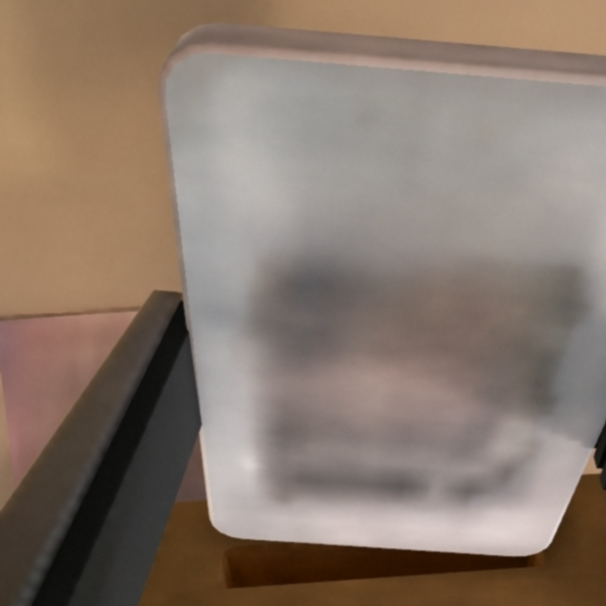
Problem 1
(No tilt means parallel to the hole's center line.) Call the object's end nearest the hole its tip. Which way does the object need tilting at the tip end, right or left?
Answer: Right
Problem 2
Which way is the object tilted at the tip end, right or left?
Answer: Left
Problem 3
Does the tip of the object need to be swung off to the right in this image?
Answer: Yes.
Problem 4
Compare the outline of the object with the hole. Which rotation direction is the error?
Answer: Clockwise
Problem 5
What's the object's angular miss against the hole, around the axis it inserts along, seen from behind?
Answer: 4.6 degrees clockwise
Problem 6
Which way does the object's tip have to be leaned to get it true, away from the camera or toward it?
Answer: Toward
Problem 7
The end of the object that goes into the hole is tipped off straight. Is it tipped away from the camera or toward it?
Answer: away
